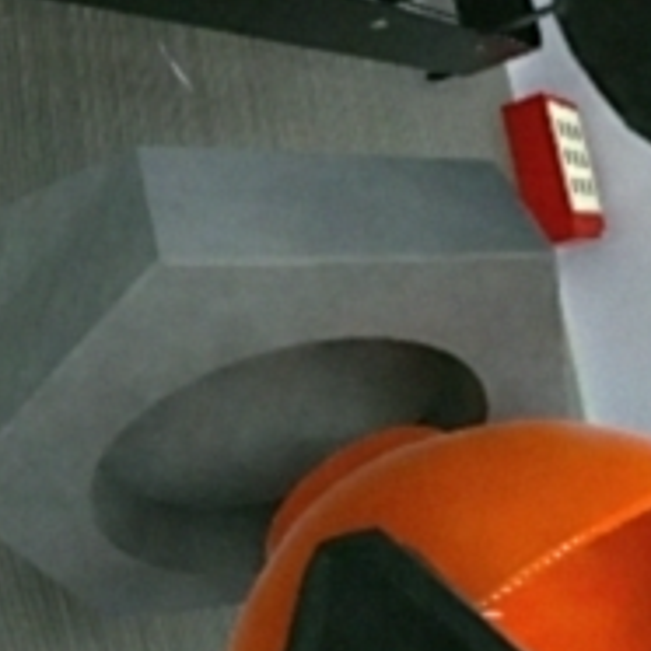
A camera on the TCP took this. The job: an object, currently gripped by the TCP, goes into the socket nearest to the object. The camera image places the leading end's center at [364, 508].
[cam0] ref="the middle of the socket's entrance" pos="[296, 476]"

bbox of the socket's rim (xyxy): [88, 337, 487, 575]
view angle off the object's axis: 59 degrees
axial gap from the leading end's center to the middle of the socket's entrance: 6.2 mm
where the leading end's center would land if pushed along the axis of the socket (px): [355, 485]
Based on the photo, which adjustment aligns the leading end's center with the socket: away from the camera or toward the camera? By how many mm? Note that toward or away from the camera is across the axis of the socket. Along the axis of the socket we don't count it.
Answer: toward, 12.3 mm
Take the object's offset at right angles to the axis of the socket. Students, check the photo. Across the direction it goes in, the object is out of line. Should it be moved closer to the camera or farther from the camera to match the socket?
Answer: Closer
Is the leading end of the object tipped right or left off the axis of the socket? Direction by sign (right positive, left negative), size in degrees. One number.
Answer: -13
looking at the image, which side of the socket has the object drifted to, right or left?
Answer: right
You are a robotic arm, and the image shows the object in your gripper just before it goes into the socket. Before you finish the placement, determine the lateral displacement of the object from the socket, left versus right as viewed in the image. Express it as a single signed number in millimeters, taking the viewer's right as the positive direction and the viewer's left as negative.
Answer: +11.2 mm
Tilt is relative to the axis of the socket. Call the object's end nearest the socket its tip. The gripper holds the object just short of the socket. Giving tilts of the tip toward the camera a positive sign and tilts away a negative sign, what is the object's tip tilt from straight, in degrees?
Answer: -5°
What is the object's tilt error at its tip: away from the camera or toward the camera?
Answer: The tip is off by 5° away from the camera.
